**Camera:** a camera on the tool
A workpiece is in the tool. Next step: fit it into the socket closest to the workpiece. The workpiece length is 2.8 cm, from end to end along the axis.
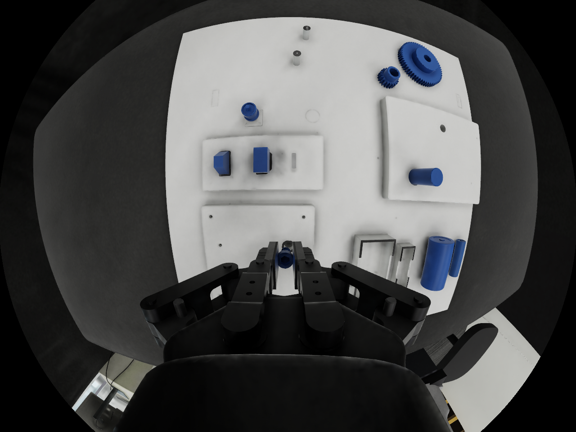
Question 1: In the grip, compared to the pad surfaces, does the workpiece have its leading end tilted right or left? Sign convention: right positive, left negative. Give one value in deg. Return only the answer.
0
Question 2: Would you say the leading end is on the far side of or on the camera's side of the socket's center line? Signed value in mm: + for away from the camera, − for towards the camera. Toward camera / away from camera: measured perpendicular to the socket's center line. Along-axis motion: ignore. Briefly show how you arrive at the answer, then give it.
Leading end at (285, 251), socket at (288, 246)
Gap along the axis ≈ 15.5 mm
Pushed straight in, it lands at (286, 245)
Its miss has a component of 0.7 px towards the camera
Scale that way ≈ 0.98 px/mm
Offset = 0.7 / 0.98 = 0.7 mm
Final answer: -0.7
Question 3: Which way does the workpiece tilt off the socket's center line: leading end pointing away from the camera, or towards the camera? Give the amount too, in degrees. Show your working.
If it were straight, the workpiece would be seen about 21° from end-on
It's seen about 14° from end-on
Its back end leans 21 - 14 = 7° towards the camera, so its leading end points away from the camera
Final answer: 7° away
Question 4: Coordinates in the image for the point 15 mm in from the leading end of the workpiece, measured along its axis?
(285, 256)
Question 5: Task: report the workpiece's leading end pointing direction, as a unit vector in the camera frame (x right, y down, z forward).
[0.00, -0.07, 1.00]
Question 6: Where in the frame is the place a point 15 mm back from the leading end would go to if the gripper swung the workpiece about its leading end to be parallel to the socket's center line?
(285, 257)
